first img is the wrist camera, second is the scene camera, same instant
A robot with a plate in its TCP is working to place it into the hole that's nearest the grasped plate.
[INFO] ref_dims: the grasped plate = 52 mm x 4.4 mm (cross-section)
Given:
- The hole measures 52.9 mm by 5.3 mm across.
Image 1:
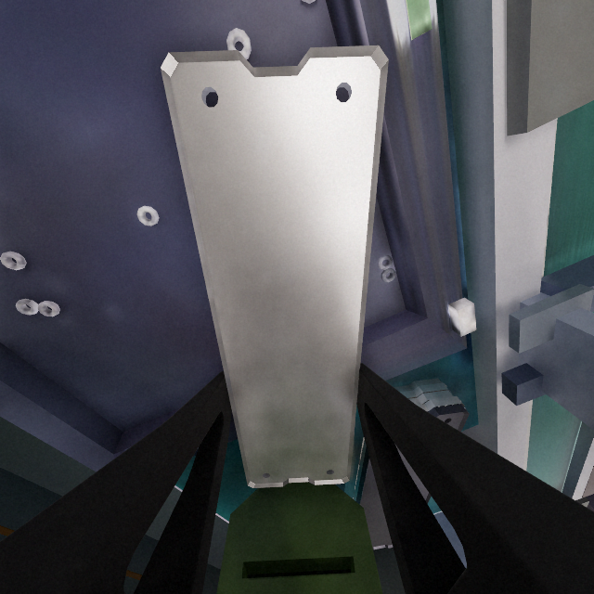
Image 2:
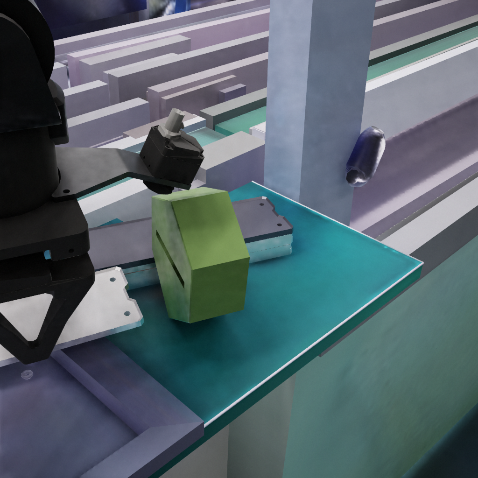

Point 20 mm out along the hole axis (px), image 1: (297, 550)
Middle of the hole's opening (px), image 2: (169, 258)
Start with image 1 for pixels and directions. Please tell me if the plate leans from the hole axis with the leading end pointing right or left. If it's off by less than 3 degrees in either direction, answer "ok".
ok
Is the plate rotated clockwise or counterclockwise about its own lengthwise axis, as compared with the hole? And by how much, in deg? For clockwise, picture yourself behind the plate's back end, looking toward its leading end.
0 degrees
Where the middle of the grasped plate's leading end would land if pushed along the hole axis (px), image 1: (299, 503)
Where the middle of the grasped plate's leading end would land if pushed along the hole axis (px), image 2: (168, 285)
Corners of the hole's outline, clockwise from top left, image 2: (156, 229), (184, 282), (184, 289), (156, 235)
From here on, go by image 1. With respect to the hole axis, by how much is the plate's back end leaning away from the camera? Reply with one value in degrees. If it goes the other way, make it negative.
3
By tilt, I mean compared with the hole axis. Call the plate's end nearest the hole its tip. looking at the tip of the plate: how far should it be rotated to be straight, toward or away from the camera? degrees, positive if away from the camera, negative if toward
+3°
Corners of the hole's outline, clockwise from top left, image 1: (243, 561), (353, 556), (355, 572), (241, 578)
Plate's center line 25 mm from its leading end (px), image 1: (297, 450)
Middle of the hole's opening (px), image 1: (298, 567)
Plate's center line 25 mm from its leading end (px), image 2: (92, 304)
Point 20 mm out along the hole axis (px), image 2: (138, 264)
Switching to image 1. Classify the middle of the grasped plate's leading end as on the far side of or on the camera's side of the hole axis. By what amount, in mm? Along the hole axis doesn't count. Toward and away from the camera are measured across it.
24.1 mm to the far side
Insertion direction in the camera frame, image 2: [0.91, -0.19, 0.35]
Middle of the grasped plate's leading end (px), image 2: (132, 293)
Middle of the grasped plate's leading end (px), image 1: (298, 481)
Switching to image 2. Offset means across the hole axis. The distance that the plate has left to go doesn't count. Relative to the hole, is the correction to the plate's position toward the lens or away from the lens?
Toward the lens
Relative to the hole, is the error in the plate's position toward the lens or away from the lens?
Away from the lens
